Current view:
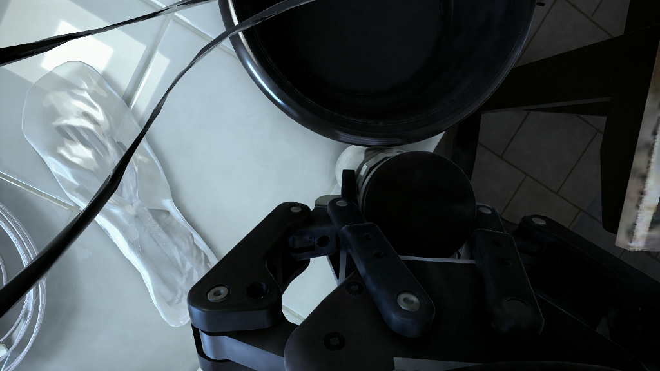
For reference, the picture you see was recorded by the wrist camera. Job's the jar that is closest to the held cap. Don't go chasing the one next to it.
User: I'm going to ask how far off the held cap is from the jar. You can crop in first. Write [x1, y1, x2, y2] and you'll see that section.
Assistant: [300, 150, 490, 340]
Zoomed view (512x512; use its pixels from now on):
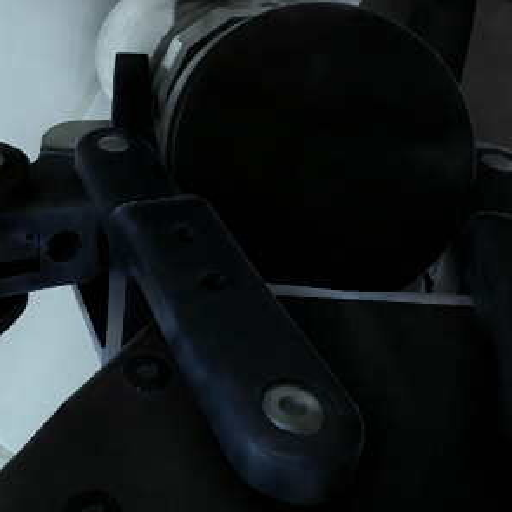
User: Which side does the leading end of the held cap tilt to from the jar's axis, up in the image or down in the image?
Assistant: down
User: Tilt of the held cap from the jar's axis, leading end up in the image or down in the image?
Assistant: down
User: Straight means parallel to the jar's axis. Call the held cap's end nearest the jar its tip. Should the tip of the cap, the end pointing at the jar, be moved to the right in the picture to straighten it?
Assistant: No
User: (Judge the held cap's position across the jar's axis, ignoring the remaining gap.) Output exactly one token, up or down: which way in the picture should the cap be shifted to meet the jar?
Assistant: up
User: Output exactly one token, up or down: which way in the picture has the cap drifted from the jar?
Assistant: down
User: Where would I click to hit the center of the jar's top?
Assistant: (260, 109)
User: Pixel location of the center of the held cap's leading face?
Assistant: (301, 152)
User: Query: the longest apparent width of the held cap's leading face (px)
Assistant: 288 px
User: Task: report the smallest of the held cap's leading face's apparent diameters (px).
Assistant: 285 px
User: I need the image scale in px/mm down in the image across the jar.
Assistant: 5.3
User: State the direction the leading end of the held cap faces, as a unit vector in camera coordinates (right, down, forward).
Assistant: [-0.01, -0.01, 1.00]
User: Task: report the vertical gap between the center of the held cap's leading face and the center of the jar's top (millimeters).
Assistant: 24.6 mm
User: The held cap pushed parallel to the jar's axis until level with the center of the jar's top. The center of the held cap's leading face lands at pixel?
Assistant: (253, 119)
